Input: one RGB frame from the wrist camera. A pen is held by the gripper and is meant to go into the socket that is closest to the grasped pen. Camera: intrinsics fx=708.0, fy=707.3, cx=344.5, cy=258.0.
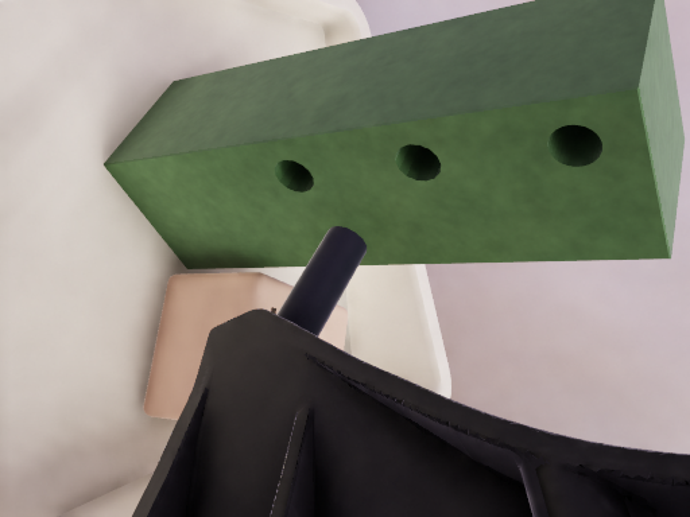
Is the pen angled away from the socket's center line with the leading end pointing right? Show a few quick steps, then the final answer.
Leading end at (347, 241)
20 mm back along its center line: (306, 310)
If it were straight, that would be at (313, 309)
The difference has a component of 6.4 px left
At about 4.73 px/mm, that's 6.4 / 4.73 = 1.4 mm
Its rear end leans asin(1.4 / 20) = 4° that way, so its leading end points right
Final answer: Yes
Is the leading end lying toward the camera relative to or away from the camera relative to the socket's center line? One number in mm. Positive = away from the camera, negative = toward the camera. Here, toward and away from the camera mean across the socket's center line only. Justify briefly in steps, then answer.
Leading end at (347, 241), socket at (417, 163)
Gap along the axis ≈ 26.7 mm
Pushed straight in, it lands at (384, 164)
Its miss has a component of 15.1 px away from the camera
Scale that way ≈ 2.89 px/mm
Offset = 15.1 / 2.89 = 5.2 mm
Final answer: 5.2
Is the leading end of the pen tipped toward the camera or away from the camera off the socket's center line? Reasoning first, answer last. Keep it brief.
If it were straight, the pen would be seen about 53° from end-on
It's seen about 58° from end-on
Its rear end leans 58 - 53 = 5° away from the camera, so its leading end points toward the camera
Final answer: Toward
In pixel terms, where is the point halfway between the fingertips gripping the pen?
(307, 344)
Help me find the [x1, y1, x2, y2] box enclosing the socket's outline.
[395, 144, 441, 181]
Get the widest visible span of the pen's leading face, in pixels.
43 px
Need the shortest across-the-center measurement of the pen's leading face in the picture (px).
22 px
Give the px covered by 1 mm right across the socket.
4.1
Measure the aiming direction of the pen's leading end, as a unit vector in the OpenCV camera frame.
[0.43, -0.75, 0.50]
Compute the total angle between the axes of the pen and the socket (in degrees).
7°
